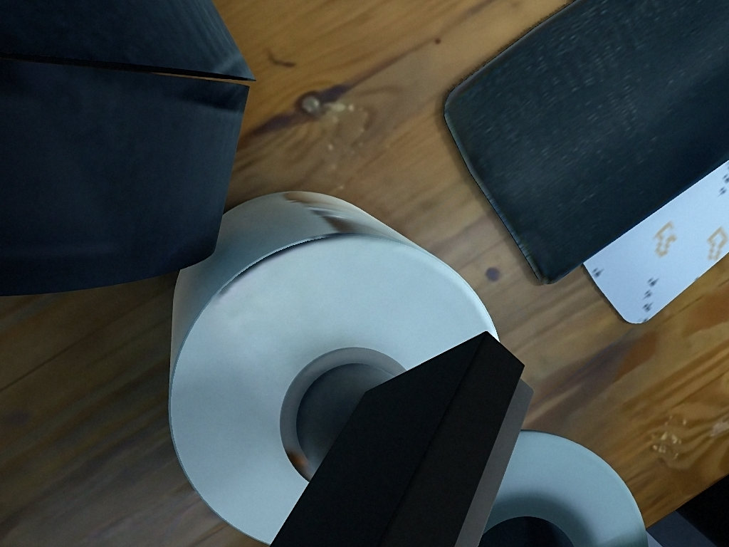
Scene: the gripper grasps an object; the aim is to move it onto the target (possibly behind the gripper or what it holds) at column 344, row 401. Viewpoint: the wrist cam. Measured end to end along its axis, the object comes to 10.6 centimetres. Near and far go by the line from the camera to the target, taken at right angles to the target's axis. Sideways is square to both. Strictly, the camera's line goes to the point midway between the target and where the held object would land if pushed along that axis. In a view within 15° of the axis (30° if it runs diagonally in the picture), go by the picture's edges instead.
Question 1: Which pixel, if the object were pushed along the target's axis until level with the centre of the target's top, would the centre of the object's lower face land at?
(336, 386)
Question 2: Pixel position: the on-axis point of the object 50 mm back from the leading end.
(403, 468)
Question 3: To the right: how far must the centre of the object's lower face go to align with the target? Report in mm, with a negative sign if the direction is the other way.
0.3
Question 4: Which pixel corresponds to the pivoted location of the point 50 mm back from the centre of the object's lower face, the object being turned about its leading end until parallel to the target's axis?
(398, 518)
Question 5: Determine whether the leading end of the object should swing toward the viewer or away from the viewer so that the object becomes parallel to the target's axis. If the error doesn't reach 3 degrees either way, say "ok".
toward
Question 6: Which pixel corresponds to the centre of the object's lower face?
(352, 419)
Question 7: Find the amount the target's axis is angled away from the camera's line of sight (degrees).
25 degrees
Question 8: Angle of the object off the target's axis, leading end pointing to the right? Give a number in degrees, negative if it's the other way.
-6
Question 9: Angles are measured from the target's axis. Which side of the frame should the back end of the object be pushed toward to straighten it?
Left
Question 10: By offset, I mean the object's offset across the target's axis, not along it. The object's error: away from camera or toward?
Toward the camera.
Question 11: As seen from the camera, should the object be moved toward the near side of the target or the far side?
far
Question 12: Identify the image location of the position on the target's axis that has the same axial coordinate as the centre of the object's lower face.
(361, 436)
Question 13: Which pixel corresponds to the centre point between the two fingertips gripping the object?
(566, 501)
